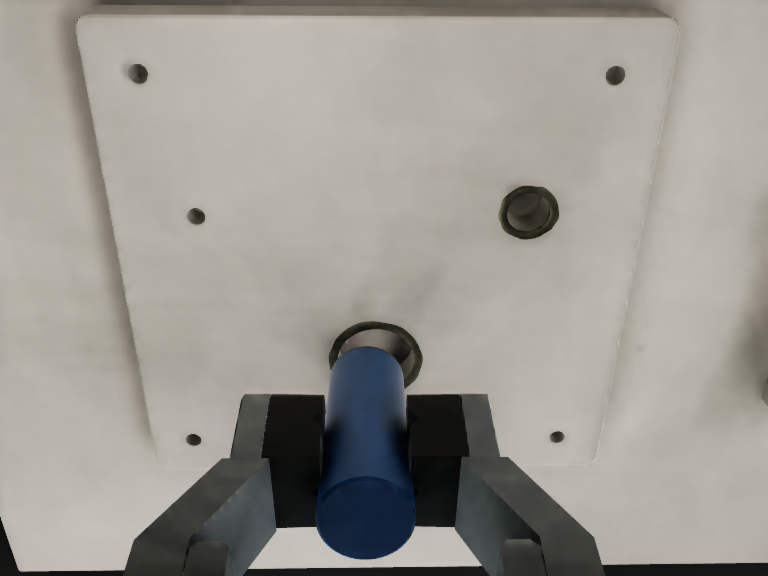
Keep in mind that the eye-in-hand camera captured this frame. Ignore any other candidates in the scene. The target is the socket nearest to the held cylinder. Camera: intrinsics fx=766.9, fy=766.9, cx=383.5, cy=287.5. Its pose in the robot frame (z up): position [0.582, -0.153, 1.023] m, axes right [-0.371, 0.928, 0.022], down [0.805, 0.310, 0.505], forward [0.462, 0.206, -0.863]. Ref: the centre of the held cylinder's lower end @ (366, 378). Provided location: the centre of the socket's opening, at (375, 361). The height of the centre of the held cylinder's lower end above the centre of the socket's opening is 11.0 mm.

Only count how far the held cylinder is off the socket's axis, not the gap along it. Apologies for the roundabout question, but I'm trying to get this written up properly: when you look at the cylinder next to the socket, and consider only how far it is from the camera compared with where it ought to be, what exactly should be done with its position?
Move it farther from the camera
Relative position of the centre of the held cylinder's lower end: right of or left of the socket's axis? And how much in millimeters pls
left, 2.1 mm
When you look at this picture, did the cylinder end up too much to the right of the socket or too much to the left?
left
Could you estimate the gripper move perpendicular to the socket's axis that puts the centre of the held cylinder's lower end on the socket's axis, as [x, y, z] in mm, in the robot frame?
[2.3, 3.2, 0.0]
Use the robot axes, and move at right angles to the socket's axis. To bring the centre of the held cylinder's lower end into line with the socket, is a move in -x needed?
no
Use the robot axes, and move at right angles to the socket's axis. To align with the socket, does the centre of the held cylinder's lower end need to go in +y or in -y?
+y
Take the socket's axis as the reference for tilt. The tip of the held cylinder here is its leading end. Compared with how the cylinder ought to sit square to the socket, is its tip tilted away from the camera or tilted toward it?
Away from the camera
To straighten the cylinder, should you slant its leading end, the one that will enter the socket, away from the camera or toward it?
toward
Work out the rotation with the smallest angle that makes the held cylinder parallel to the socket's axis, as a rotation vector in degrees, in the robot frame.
[-4, 9, 0]
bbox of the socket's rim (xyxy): [338, 329, 413, 391]
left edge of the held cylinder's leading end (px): (329, 379)
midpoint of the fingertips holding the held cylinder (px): (365, 414)
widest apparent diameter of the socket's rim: 76 px
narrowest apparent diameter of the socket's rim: 62 px
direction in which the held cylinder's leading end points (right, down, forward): [-0.02, -0.35, 0.94]
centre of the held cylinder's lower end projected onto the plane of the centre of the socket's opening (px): (366, 349)
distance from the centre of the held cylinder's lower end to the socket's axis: 4.0 mm
